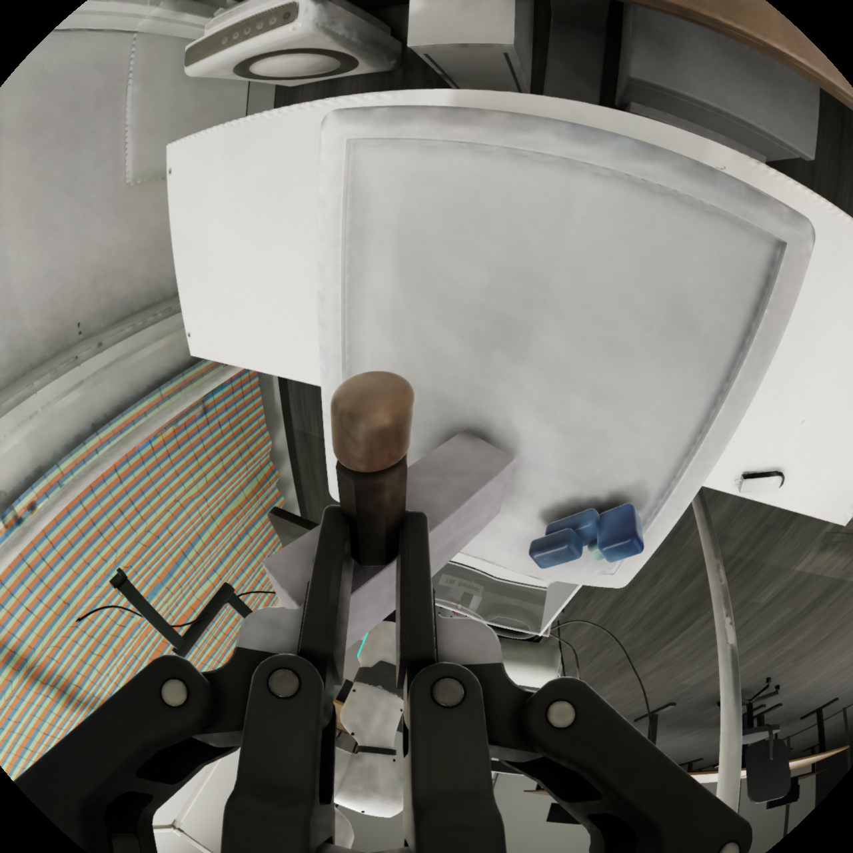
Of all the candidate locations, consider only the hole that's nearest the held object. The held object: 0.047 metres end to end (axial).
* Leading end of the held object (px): [375, 547]
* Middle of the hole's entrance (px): [339, 556]
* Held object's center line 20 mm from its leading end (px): [372, 494]
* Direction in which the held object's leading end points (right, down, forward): [-0.06, 0.81, 0.58]
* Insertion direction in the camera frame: [-0.07, 0.81, 0.58]
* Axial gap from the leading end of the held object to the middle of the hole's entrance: 10 mm
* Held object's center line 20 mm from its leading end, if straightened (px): [373, 493]
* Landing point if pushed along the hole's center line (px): [376, 568]
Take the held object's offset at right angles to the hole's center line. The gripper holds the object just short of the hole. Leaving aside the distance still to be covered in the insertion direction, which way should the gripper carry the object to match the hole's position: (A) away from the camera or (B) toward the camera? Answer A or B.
A
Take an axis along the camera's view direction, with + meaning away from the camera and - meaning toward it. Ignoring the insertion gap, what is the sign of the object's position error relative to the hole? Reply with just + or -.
-
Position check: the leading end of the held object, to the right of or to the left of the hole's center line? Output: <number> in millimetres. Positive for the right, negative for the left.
+10
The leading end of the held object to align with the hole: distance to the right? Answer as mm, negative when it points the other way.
-10
